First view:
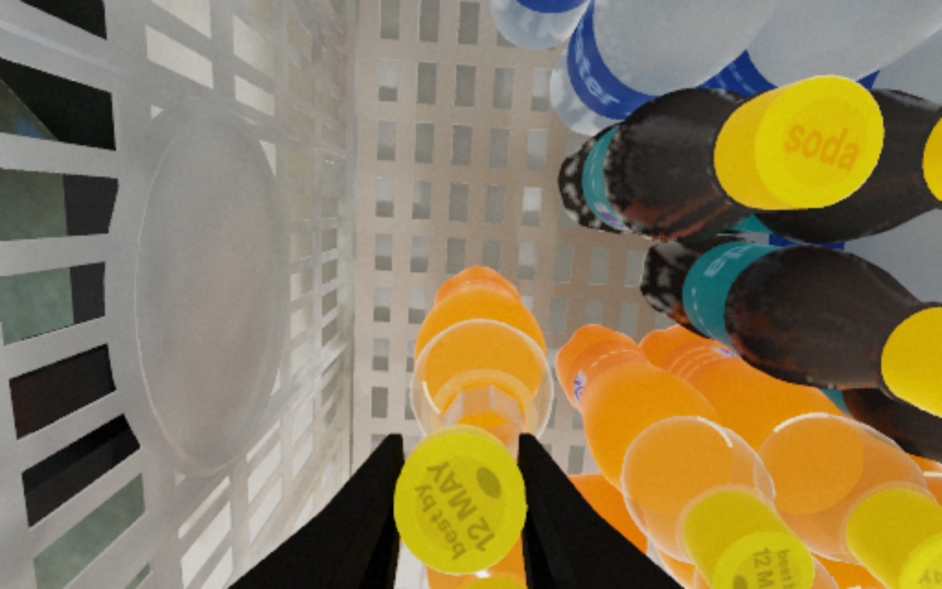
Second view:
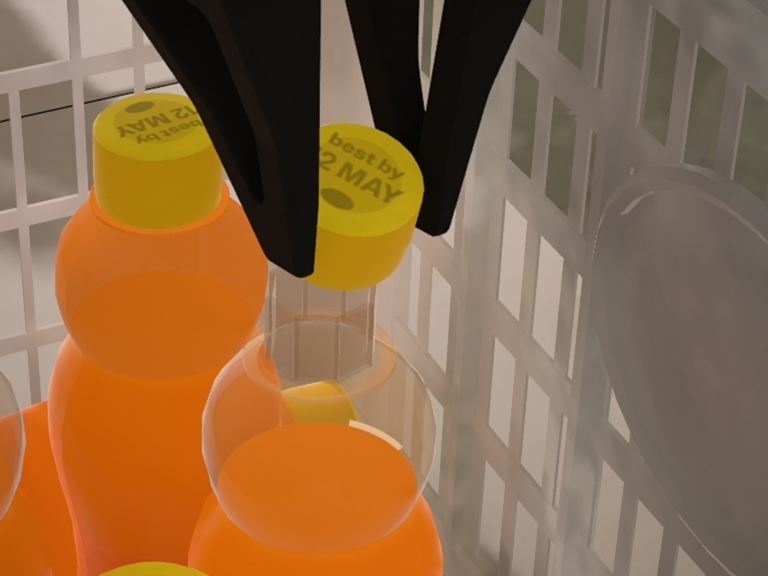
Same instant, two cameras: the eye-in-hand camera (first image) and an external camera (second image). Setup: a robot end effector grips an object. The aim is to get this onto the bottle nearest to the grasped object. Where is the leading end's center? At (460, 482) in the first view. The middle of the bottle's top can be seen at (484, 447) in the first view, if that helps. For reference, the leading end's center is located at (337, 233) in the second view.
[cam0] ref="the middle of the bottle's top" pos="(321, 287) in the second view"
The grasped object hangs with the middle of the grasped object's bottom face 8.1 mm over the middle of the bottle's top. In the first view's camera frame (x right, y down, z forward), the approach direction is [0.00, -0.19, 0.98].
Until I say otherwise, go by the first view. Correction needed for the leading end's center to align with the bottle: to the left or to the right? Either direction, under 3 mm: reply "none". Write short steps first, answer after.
Leading end at (460, 482), bottle at (484, 447)
Gap along the axis ≈ 8.1 mm
Pushed straight on, it lands at (461, 464)
Its miss has a component of 23.3 px to the left
Scale that way ≈ 3.83 px/mm
Offset = 23.3 / 3.83 = 6.1 mm
So: Right
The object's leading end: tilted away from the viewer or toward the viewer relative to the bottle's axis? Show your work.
If it were straight, the object would be seen about 33° from end-on
It's seen about 12° from end-on
Its back end leans 33 - 12 = 21° toward the viewer, so its leading end points away from the viewer
So: Away
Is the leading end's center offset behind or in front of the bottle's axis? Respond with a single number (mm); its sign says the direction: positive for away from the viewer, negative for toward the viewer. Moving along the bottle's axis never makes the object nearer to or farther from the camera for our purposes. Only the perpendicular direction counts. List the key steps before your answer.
The first view: leading end at (460, 482), bottle at (484, 447)
The second view: leading end at (337, 233), bottle at (321, 287)
Let g be the gap along the axis, d the offset away from the first view's camera, and s the offset to the right in the first view
s ≈ -6.1 mm
In the first view it looks 7.9 mm out along the axis: 0.49 g + 0.87 d + 0.04 s = 7.9
In the second view it looks 10.7 mm out along the axis: 0.82 g + 0.5 d - 0.28 s = 10.7
Solving: g = 8.0 mm, d = 4.9 mm
So: 4.9
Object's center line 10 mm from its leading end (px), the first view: (460, 492)
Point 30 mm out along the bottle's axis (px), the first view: (488, 527)
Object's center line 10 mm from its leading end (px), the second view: (346, 202)
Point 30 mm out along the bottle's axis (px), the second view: (324, 157)
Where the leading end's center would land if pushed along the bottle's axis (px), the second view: (336, 266)
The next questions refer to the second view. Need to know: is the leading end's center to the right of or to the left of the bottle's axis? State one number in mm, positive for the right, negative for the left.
2.9
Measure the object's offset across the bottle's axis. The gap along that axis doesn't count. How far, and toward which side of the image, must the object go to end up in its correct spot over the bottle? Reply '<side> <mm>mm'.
left 2.9mm
